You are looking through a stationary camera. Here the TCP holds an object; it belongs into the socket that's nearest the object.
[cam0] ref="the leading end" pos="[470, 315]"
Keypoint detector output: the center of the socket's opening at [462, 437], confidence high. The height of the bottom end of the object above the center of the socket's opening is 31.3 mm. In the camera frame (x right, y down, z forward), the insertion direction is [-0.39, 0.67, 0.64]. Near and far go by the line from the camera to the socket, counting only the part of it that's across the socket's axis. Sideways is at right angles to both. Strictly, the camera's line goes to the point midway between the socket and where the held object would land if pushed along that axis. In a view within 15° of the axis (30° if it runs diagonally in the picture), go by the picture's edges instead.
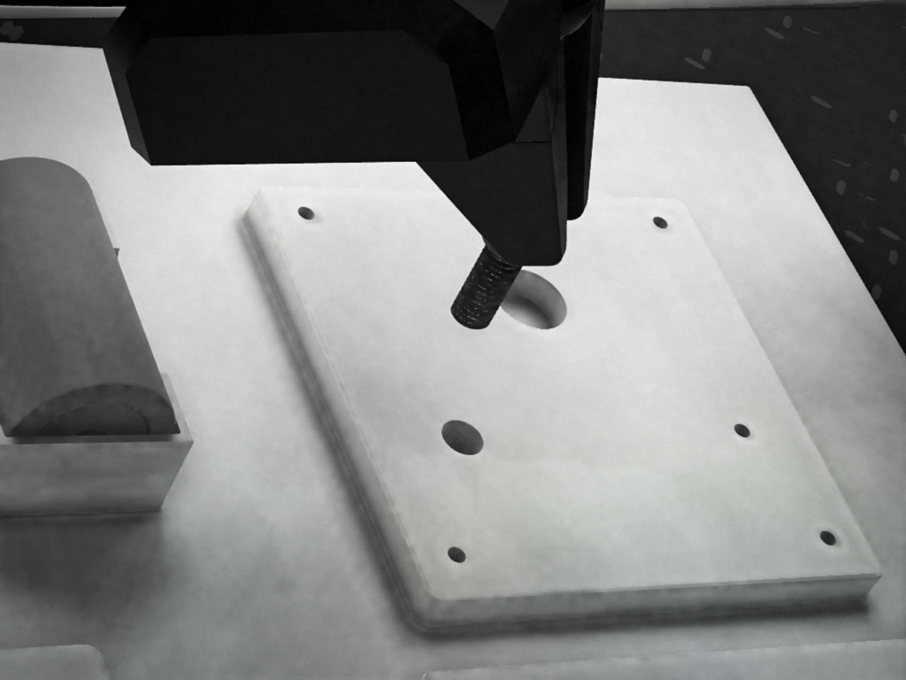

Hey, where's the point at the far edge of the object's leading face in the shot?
[477, 304]
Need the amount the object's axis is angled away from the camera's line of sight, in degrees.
51.0°
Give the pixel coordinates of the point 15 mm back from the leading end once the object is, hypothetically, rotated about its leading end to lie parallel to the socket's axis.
[501, 262]
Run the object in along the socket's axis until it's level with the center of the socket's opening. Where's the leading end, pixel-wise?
[408, 421]
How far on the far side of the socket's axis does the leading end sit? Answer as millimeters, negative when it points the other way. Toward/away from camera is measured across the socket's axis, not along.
-4.2
